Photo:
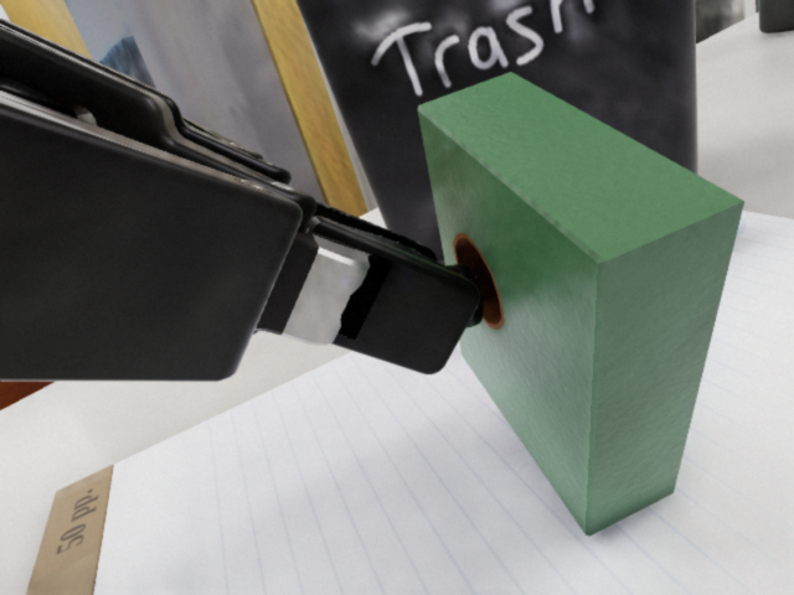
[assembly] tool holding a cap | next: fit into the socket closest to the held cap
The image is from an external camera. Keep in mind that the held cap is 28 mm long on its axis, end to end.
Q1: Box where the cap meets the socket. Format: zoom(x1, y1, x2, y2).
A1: zoom(370, 170, 580, 380)
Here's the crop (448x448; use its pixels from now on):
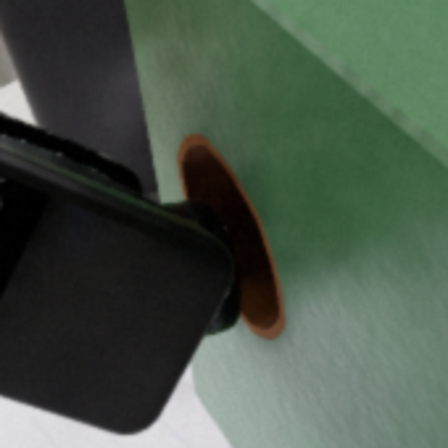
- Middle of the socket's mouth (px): (228, 238)
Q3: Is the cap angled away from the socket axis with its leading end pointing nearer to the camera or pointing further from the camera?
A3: Further
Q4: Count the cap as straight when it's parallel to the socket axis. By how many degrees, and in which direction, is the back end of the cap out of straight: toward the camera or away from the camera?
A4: 5°, toward the camera
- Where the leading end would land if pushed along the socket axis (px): (231, 256)
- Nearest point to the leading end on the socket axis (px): (211, 245)
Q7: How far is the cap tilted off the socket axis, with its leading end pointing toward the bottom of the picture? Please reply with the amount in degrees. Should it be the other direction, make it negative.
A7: +9
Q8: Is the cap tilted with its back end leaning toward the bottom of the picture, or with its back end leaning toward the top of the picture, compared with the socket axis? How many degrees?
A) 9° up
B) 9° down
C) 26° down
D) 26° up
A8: A
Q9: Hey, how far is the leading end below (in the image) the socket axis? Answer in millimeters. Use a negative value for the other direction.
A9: +2.0
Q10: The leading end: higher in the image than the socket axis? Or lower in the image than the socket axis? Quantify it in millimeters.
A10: 2.0 mm lower
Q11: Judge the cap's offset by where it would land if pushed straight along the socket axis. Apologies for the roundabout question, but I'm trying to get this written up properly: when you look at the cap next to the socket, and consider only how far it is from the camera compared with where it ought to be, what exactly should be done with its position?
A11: Move it closer to the camera
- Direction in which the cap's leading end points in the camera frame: [0.95, -0.22, 0.23]
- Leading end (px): (214, 263)
